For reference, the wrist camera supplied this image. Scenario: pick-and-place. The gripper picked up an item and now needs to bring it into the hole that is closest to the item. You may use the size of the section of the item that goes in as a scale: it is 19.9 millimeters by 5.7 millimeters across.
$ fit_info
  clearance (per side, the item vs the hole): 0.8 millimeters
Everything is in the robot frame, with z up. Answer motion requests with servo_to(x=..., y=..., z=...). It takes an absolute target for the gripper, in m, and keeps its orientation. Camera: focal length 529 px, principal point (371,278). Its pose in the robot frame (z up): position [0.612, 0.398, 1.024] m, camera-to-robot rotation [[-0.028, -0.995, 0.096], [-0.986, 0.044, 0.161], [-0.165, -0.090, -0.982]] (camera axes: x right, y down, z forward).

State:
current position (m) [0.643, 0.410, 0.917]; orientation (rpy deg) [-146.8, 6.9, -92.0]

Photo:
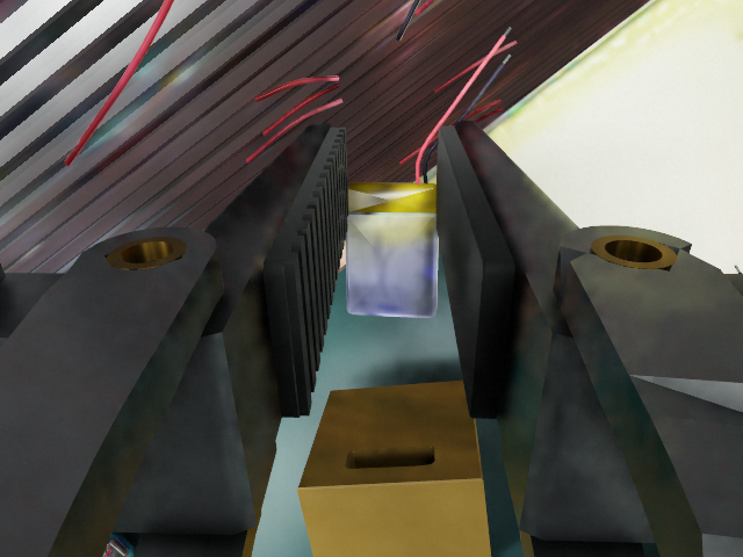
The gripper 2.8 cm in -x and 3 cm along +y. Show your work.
Now at [0.643, 0.410, 0.917]
Move by [-0.028, 0.030, 0.000]
x: 0.643 - 0.028 = 0.615
y: 0.410 + 0.030 = 0.440
z: 0.917 + 0.000 = 0.917
So: servo_to(x=0.615, y=0.440, z=0.917)
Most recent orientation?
[-146.8, 6.9, -92.0]
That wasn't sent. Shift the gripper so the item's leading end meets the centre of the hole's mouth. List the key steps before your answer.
Now at [0.643, 0.410, 0.917]
Move by [-0.034, 0.003, -0.011]
x: 0.643 - 0.034 = 0.609
y: 0.410 + 0.003 = 0.413
z: 0.917 - 0.011 = 0.906
So: servo_to(x=0.609, y=0.413, z=0.906)
